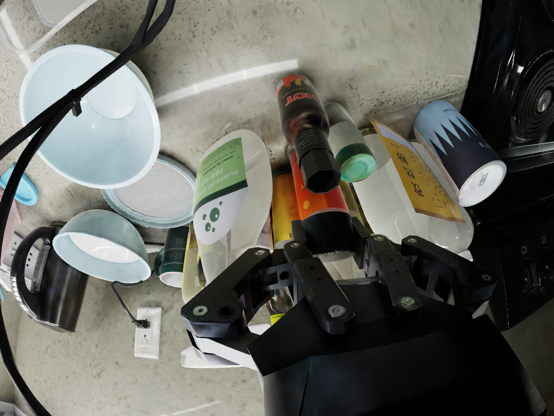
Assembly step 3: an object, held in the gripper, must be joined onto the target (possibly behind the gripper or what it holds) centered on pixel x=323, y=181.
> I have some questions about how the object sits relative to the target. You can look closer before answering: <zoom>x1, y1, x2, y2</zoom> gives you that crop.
<zoom>260, 130, 400, 270</zoom>
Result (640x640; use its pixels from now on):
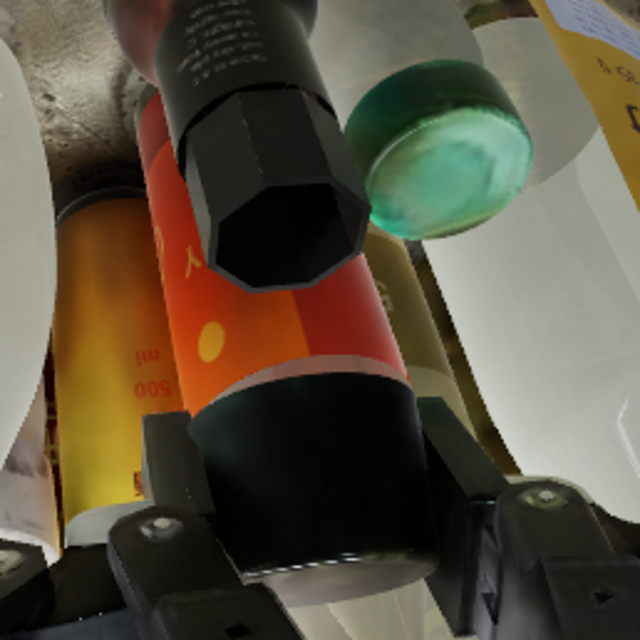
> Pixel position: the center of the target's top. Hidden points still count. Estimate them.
(288, 237)
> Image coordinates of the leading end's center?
(301, 416)
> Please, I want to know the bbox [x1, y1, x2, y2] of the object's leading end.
[186, 370, 415, 453]
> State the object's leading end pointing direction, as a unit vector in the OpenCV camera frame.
[-0.06, -0.92, 0.39]
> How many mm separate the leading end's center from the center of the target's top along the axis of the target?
33.6 mm
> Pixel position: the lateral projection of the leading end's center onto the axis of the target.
(338, 405)
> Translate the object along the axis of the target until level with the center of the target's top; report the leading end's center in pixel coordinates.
(255, 247)
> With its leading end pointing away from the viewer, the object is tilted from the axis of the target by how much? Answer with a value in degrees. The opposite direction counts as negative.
-13
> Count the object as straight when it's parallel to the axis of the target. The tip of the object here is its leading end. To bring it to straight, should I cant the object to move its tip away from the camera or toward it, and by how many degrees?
Tip away from the camera, 13°
